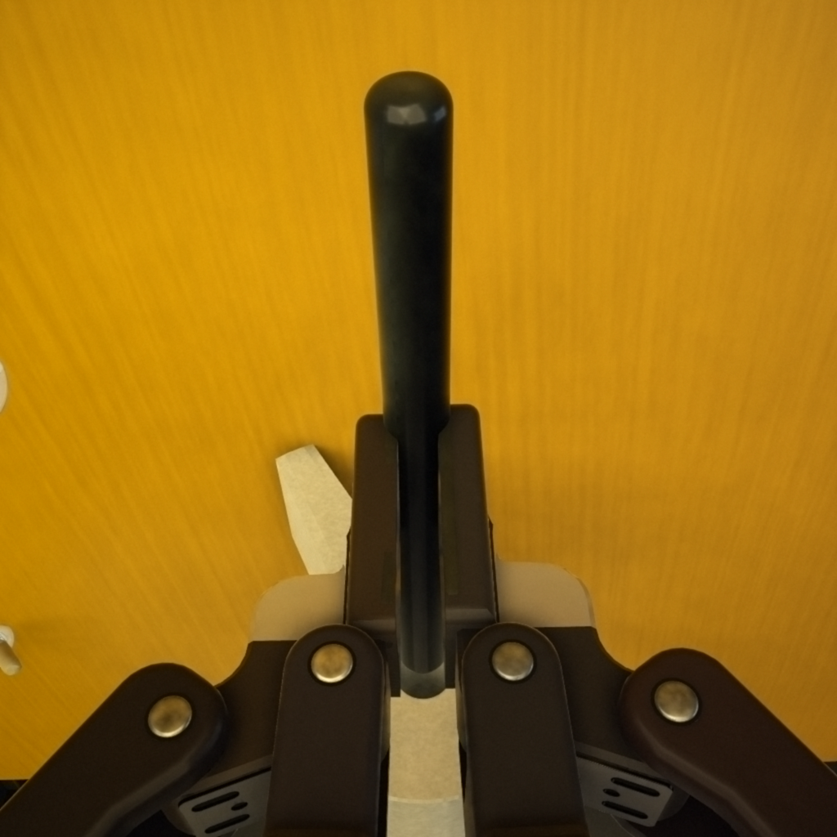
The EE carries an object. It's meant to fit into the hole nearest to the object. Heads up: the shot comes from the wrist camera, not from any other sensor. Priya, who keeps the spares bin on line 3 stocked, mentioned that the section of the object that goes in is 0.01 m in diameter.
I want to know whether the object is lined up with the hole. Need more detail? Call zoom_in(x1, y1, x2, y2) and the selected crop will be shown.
zoom_in(260, 527, 570, 837)
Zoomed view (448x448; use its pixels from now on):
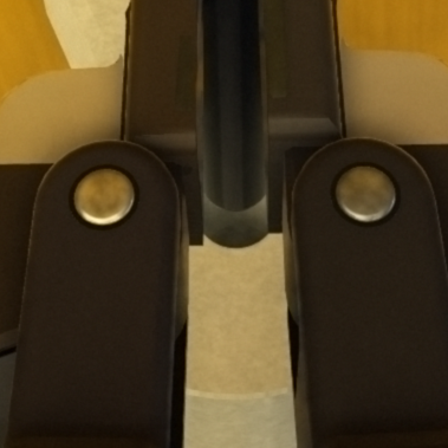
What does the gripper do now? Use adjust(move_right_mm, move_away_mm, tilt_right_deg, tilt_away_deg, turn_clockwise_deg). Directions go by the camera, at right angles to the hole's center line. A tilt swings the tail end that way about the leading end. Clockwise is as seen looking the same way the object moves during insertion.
adjust(-0.1, 8.6, -1, 0, 0)
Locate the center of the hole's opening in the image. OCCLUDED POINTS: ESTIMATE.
(236, 210)
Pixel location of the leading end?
(235, 187)
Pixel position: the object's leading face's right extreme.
(267, 186)
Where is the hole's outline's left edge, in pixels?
(195, 212)
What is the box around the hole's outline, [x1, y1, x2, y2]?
[195, 173, 276, 248]
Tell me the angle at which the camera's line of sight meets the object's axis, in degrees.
29 degrees
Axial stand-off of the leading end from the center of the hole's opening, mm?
22.6 mm
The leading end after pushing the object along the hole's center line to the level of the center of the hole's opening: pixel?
(239, 261)
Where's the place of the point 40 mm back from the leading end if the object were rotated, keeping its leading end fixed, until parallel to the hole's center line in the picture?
(226, 20)
